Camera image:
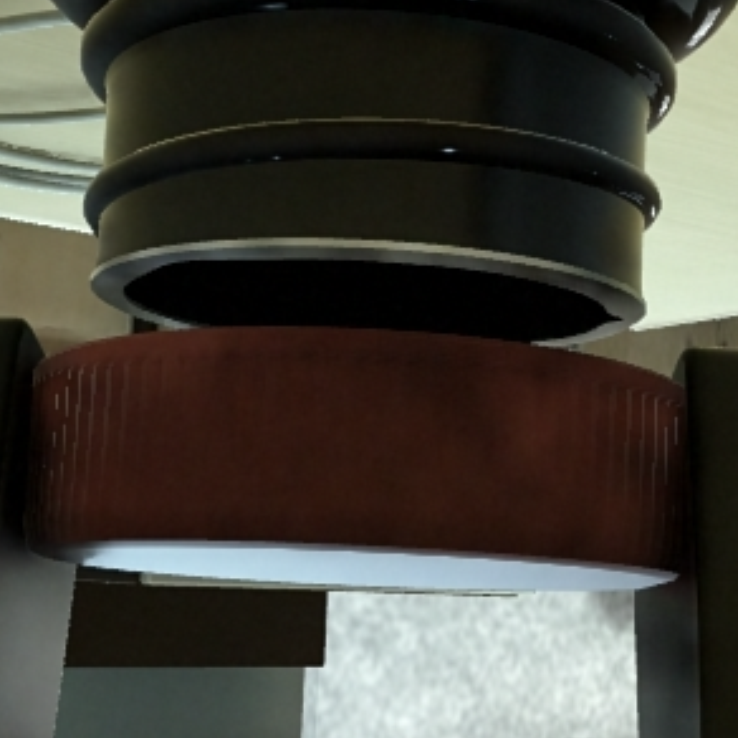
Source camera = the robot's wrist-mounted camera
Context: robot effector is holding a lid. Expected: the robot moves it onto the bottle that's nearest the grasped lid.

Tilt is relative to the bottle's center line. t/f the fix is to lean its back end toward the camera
false
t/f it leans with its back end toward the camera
true
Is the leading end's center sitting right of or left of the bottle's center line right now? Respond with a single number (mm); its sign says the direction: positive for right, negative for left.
0.2
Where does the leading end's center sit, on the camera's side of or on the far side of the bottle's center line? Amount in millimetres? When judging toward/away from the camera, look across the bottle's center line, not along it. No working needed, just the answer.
Camera's side, 0.5 mm
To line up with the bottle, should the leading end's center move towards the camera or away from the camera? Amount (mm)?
Away, 0.5 mm
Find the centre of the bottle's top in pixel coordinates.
x=369, y=311
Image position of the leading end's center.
x=368, y=398
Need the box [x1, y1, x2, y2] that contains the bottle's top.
[92, 251, 648, 353]
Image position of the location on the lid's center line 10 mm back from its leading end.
x=360, y=557
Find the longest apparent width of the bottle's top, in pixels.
557 px
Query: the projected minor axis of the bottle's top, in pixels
98 px
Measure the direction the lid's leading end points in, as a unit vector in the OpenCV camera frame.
[0.04, -0.99, 0.14]
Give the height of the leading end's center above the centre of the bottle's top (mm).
5.6 mm
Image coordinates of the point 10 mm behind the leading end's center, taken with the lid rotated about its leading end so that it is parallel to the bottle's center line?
x=361, y=557
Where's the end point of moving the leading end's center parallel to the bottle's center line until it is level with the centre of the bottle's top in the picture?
x=372, y=310
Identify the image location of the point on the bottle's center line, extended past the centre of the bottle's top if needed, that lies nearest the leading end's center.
x=365, y=399
